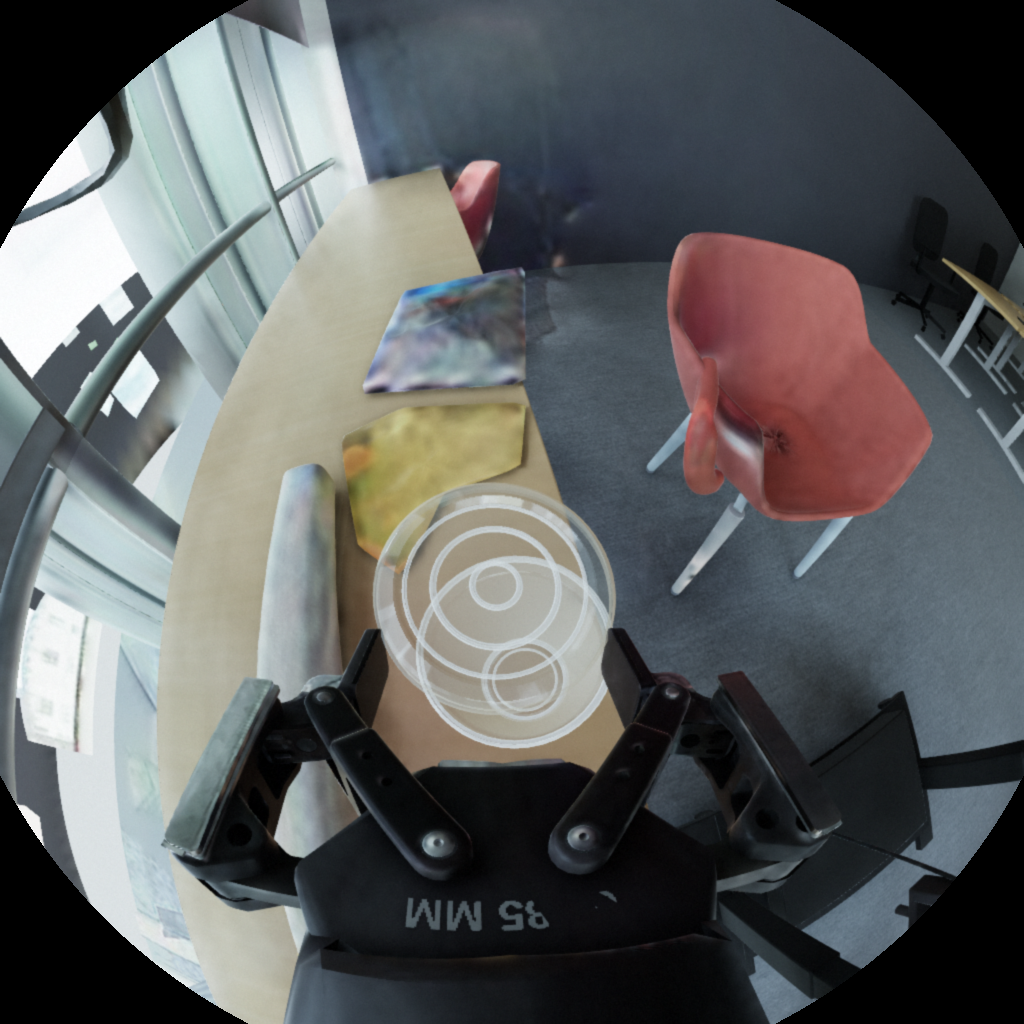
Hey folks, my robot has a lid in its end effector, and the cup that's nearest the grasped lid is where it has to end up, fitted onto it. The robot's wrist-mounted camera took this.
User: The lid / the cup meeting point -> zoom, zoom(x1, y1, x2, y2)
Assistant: zoom(270, 460, 660, 850)
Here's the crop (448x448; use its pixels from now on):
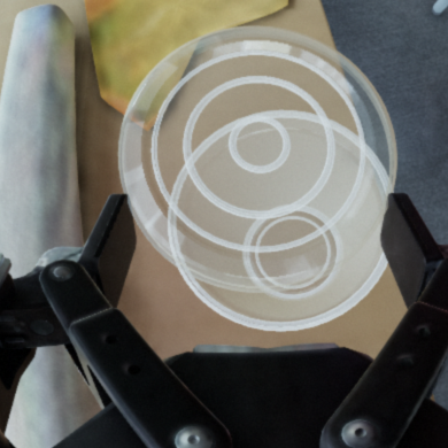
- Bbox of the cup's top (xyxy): [167, 110, 395, 330]
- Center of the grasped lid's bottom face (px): [258, 151]
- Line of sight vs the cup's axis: 13°
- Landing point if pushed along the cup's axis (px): [267, 176]
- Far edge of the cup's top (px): [244, 115]
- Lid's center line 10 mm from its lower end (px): [260, 141]
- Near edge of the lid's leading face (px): [305, 285]
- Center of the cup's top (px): [279, 214]
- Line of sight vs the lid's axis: 19°

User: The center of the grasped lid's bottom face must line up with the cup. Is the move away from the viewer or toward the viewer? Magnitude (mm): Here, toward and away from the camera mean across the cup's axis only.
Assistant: 17.0 mm toward

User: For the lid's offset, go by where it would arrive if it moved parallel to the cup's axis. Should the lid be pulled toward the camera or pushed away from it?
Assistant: pulled

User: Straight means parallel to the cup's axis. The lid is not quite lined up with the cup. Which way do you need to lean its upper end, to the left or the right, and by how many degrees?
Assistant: To the left, 9°

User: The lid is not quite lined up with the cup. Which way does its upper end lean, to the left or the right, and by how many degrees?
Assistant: To the right, 9°
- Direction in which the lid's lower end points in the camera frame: [-0.09, 0.50, 0.86]
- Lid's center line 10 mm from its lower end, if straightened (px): [254, 140]

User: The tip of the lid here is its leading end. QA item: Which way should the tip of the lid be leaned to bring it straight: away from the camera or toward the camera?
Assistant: The tip should be leaned 4° toward the camera.

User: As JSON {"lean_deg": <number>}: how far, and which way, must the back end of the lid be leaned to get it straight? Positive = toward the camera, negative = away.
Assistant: {"lean_deg": -4}
